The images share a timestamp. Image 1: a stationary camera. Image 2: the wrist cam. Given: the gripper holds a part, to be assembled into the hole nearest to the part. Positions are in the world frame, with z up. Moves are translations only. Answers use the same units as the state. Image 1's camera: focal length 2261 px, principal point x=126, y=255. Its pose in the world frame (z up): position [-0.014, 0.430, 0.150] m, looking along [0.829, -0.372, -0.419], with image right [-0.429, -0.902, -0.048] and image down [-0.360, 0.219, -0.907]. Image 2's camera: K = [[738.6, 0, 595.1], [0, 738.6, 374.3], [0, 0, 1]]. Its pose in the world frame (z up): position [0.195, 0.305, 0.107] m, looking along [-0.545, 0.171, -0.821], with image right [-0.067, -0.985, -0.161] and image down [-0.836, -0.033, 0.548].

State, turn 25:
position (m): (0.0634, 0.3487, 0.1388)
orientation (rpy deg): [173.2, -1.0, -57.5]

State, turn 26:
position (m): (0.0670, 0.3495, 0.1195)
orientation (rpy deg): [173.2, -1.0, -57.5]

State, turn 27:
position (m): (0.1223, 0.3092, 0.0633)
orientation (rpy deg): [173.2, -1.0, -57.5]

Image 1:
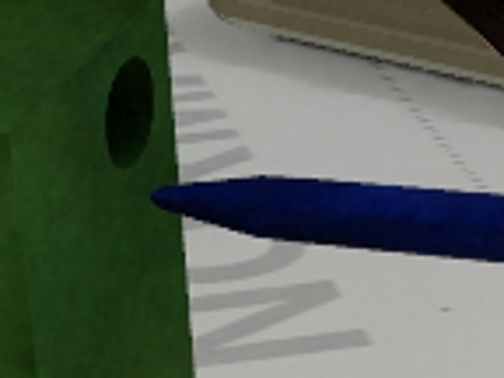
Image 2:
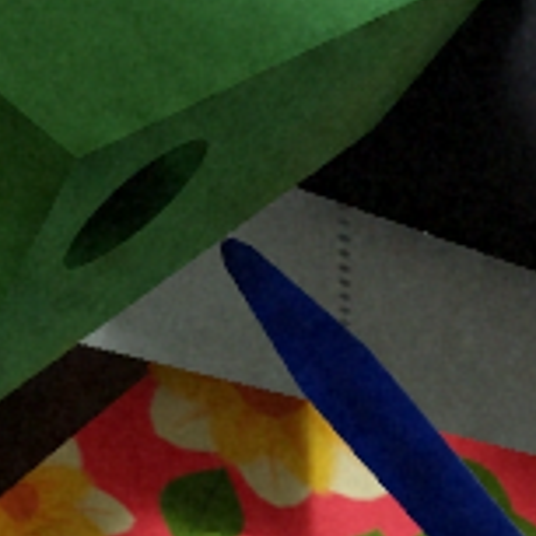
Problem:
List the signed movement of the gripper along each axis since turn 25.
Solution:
(0.0589, -0.0395, -0.0755)
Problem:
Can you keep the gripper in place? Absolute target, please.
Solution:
(0.1223, 0.3092, 0.0633)
